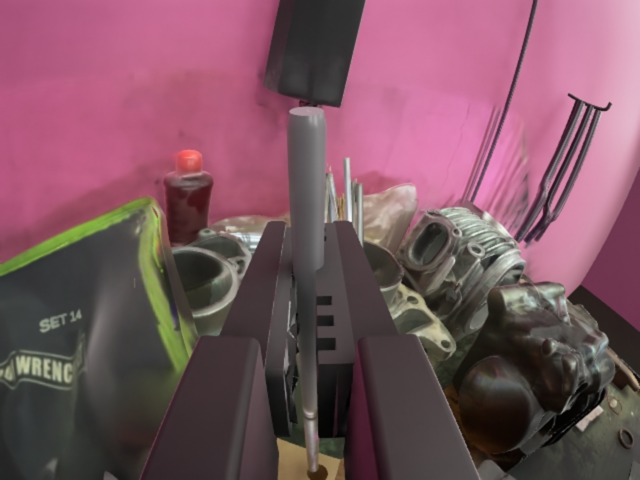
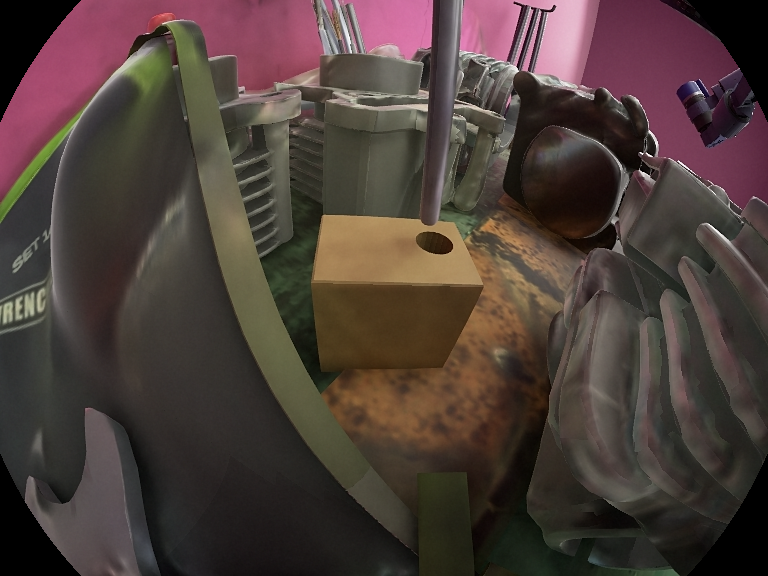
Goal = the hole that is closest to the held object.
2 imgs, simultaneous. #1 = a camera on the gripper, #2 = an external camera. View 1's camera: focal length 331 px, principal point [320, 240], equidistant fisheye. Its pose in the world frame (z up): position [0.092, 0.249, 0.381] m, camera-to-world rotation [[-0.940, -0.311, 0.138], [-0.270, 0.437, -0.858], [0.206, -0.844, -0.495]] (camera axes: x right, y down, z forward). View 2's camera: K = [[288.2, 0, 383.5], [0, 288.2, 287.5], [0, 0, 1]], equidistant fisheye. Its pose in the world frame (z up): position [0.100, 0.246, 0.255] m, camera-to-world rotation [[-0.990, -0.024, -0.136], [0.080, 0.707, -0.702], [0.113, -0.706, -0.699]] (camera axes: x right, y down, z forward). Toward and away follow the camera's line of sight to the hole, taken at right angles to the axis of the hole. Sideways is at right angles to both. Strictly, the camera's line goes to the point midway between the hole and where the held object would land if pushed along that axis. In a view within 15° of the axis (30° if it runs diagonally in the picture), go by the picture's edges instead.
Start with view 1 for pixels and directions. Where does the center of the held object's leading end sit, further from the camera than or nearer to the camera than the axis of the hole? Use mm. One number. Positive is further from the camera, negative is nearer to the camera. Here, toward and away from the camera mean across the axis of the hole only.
-1.9
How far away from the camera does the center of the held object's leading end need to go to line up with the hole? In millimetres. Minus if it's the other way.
1.9
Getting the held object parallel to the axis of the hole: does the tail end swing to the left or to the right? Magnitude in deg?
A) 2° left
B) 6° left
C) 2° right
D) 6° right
D
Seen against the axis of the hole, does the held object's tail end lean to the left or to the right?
left
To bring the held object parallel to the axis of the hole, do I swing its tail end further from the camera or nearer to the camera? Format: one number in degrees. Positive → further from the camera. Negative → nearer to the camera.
12
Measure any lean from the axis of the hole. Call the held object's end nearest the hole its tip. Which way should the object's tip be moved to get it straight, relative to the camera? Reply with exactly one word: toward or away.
toward
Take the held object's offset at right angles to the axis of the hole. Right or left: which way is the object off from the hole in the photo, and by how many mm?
Left, 3.3 mm
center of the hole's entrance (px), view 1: [317, 473]
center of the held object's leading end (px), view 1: [313, 468]
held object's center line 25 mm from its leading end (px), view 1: [312, 456]
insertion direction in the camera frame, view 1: [-0.21, 0.84, 0.50]
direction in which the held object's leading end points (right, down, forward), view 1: [-0.01, 0.79, 0.62]
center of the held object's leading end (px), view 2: [429, 220]
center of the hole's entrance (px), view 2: [434, 242]
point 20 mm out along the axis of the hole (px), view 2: [451, 178]
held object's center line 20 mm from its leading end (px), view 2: [436, 153]
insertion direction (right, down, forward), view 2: [-0.11, 0.71, 0.70]
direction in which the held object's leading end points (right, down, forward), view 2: [0.02, 0.56, 0.83]
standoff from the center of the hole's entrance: 7.9 mm
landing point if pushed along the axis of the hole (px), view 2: [423, 244]
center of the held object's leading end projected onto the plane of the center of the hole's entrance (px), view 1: [310, 472]
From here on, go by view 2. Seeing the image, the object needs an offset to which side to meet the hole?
The right
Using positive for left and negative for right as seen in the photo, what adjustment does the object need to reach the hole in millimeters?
-3.0 mm
